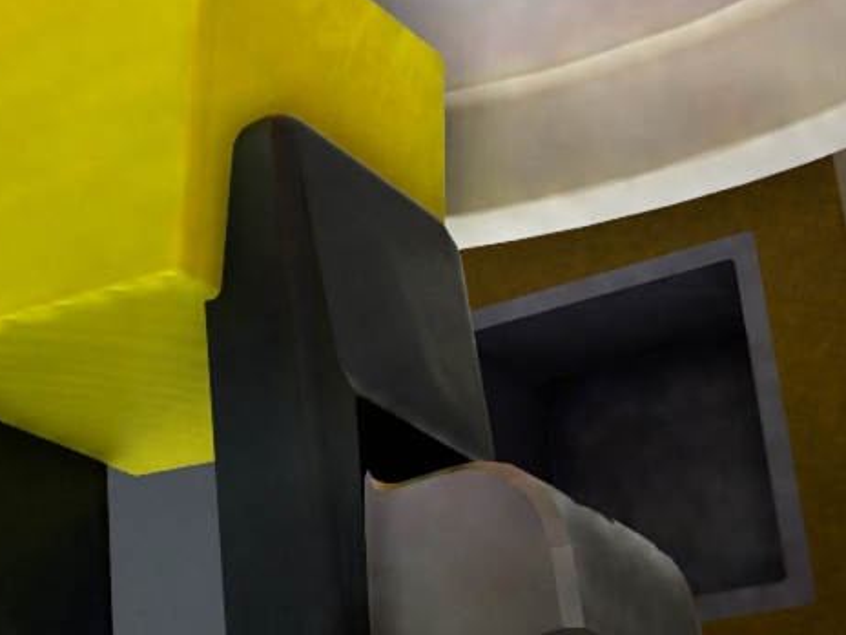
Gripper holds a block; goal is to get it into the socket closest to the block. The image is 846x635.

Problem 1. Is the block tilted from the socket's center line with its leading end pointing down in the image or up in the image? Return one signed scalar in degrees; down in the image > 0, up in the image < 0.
1
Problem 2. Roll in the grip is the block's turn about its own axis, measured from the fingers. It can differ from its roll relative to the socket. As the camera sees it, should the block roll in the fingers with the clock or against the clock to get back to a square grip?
against the clock
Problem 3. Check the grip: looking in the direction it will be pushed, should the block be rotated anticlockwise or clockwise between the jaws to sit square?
It should be rotated anticlockwise between the jaws.
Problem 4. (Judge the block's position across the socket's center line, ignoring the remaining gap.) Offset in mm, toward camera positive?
-2.2 mm
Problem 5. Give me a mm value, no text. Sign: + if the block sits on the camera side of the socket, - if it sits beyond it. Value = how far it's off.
-2.2
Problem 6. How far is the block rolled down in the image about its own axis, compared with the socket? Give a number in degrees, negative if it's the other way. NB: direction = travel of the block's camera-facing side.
3
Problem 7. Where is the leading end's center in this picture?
[289, 269]
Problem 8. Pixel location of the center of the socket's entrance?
[607, 445]
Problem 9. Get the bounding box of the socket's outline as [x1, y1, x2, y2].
[460, 257, 787, 632]
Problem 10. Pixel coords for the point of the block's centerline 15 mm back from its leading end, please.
[167, 200]
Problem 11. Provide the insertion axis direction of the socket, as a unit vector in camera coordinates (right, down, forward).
[0.63, 0.40, 0.67]
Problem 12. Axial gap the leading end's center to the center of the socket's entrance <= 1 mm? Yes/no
No
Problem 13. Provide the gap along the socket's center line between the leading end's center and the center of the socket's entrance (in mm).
50.2 mm
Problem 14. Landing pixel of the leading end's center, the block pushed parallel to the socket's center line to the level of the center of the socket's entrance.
[590, 434]
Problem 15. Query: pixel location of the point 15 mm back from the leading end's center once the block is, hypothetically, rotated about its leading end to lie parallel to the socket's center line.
[167, 202]
